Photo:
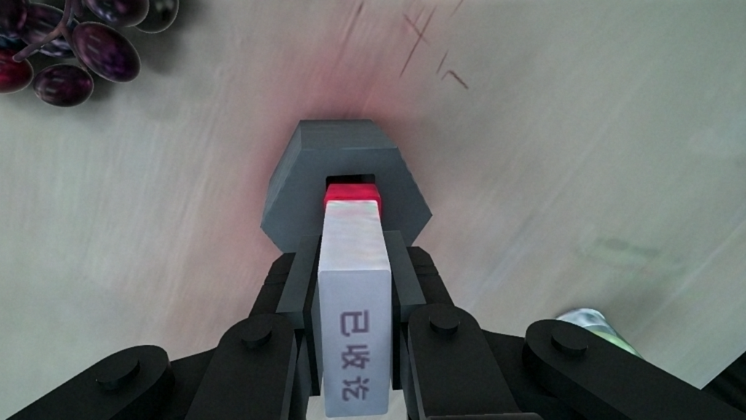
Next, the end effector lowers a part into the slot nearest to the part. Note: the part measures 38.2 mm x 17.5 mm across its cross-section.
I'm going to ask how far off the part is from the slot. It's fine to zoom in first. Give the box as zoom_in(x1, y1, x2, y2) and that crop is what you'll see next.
zoom_in(190, 40, 570, 420)
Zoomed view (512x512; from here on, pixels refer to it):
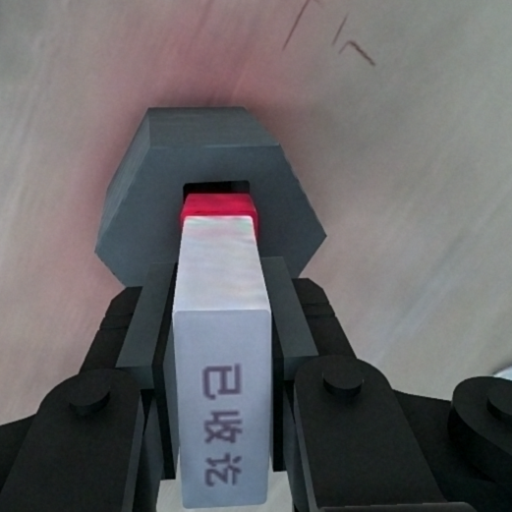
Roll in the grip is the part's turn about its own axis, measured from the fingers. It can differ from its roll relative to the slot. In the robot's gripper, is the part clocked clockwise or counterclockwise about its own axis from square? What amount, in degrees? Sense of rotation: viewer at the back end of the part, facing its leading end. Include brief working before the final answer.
Across its leading end, its midline runs from [188, 259] to [250, 259]
Square in the fingers, that would run from [188, 260] to [250, 257]
So it's rolled about 2° clockwise
=> clockwise, 2 degrees
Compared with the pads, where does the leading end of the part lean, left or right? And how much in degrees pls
0 degrees
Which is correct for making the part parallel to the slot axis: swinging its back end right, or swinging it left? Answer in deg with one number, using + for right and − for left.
5
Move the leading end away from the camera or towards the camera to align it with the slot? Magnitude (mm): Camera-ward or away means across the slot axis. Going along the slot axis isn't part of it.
towards, 1.9 mm
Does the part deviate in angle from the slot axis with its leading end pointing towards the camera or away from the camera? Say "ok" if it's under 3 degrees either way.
away
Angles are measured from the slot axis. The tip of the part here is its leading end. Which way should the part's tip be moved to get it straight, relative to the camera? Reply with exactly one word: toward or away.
toward
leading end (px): [219, 259]
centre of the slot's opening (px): [217, 244]
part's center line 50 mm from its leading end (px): [221, 356]
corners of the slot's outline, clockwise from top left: [182, 182], [250, 179], [246, 297], [187, 303]
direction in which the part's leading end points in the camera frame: [-0.07, -0.27, 0.96]
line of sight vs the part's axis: 20 degrees
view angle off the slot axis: 29 degrees
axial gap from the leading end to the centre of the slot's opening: 5.0 mm
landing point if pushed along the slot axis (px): [216, 250]
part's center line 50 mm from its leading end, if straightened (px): [259, 394]
